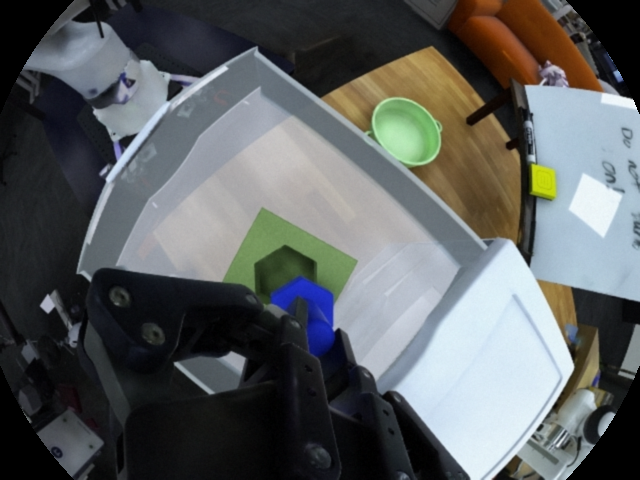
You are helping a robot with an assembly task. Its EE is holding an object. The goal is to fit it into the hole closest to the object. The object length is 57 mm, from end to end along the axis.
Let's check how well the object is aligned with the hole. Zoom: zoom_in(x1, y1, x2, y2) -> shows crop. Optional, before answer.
zoom_in(160, 220, 360, 420)
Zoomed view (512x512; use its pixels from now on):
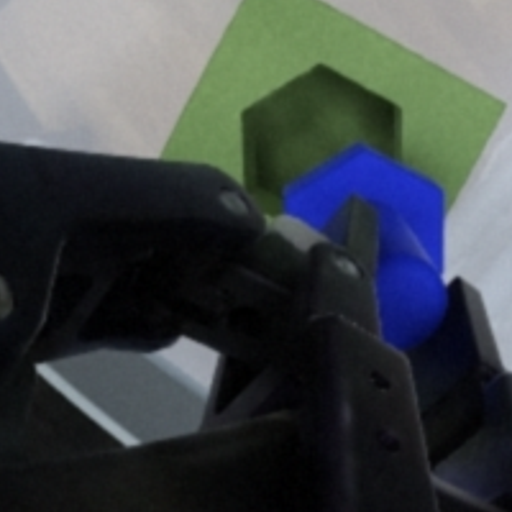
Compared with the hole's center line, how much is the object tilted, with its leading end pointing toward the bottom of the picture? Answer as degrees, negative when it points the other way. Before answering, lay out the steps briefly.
Leading end at (360, 225)
50 mm back along its center line: (391, 296)
If it were straight, that would be at (367, 284)
The difference has a component of 12.4 px toward the bottom of the picture
At about 4.33 px/mm, that's 12.4 / 4.33 = 2.9 mm
Its rear end leans asin(2.9 / 50) = 3° that way, so its leading end points toward the top of the picture
=> -3
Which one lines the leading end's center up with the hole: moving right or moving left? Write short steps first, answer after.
Leading end at (360, 225), hole at (322, 156)
Gap along the axis ≈ 4.5 mm
Pushed straight in, it lands at (360, 221)
Its miss has a component of 37.4 px right
Scale that way ≈ 3.4 px/mm
Offset = 37.4 / 3.4 = 11.0 mm
=> left
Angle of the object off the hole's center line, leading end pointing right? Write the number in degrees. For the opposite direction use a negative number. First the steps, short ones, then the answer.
Leading end at (360, 225)
50 mm back along its center line: (391, 296)
If it were straight, that would be at (367, 284)
The difference has a component of 23.3 px right
At about 4.75 px/mm, that's 23.3 / 4.75 = 4.9 mm
Its rear end leans asin(4.9 / 50) = 6° that way, so its leading end points left
=> -6
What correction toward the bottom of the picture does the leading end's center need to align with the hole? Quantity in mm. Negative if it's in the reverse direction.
-19.8
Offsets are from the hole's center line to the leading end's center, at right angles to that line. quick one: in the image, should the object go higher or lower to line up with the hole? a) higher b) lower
a
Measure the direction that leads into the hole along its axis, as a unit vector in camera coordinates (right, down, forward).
[-0.11, 0.03, 0.99]
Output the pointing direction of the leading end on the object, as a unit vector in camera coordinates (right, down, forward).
[-0.20, -0.03, 0.98]
